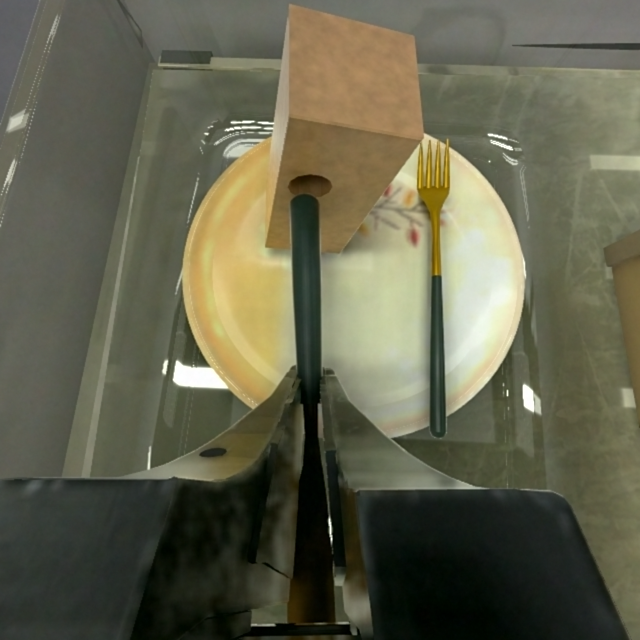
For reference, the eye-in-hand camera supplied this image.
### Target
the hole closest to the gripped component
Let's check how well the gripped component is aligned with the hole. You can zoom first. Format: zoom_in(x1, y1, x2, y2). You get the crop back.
zoom_in(230, 140, 390, 300)
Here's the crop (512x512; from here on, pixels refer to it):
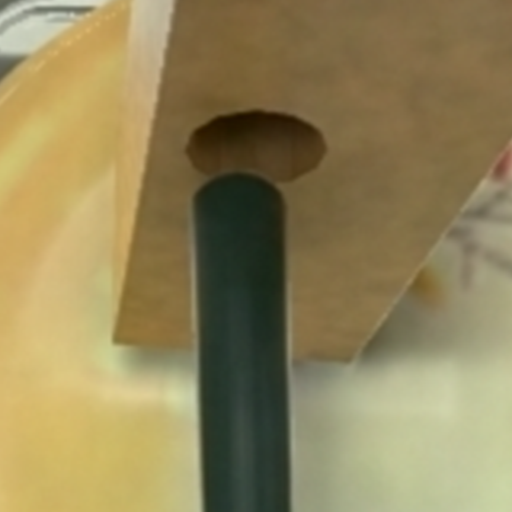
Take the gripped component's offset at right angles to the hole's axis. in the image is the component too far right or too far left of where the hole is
too far left
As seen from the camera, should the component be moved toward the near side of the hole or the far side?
near
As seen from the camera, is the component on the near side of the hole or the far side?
far
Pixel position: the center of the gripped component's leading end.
(237, 182)
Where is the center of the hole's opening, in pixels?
(256, 150)
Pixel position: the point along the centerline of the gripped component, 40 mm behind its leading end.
(245, 452)
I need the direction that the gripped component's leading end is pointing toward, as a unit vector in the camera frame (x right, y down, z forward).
[-0.04, -0.97, 0.24]
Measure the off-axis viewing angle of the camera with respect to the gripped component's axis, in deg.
56°
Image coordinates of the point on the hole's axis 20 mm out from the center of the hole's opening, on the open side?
(257, 287)
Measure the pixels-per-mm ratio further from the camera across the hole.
4.5
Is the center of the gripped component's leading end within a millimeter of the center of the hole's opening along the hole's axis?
Yes
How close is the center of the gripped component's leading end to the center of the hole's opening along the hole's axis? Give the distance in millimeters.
0.8 mm
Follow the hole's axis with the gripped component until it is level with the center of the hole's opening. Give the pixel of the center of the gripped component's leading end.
(237, 176)
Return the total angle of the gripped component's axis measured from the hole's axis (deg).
2°
